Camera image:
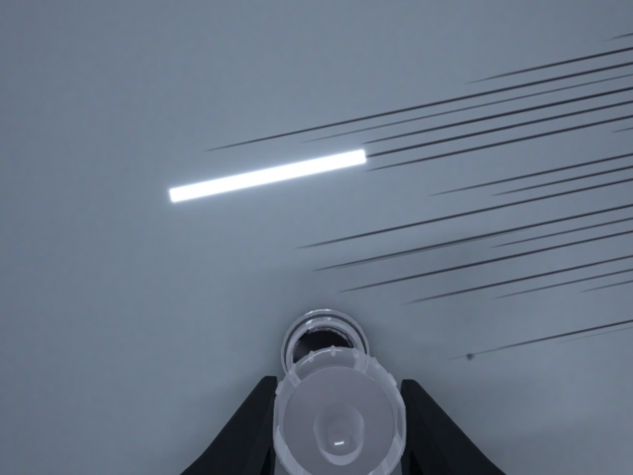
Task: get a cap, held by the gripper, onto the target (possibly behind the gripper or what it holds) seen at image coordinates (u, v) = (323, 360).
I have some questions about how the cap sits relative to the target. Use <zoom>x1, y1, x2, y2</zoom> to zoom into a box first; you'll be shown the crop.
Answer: <zoom>220, 245, 450, 475</zoom>
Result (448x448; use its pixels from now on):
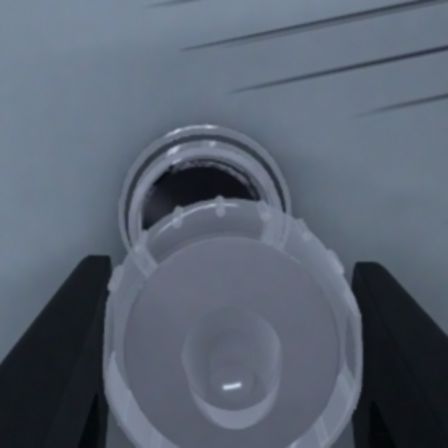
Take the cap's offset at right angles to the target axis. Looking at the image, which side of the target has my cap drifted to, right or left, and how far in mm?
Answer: Right, 2.5 mm
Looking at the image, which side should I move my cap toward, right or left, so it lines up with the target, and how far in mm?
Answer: Left, 2.5 mm
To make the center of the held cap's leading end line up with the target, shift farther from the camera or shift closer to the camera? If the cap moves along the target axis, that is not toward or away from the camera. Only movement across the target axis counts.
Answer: Closer
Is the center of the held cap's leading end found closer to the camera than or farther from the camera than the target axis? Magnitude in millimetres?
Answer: Farther, 1.5 mm
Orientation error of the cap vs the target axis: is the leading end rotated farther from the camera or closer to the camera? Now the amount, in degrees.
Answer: Farther, 6°
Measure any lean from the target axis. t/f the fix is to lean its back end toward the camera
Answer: false
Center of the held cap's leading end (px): (229, 321)
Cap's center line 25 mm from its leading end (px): (236, 403)
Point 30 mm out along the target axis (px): (206, 294)
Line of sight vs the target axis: 17°
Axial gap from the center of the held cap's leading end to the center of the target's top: 35.5 mm
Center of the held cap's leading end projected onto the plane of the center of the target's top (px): (217, 232)
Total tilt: 6°
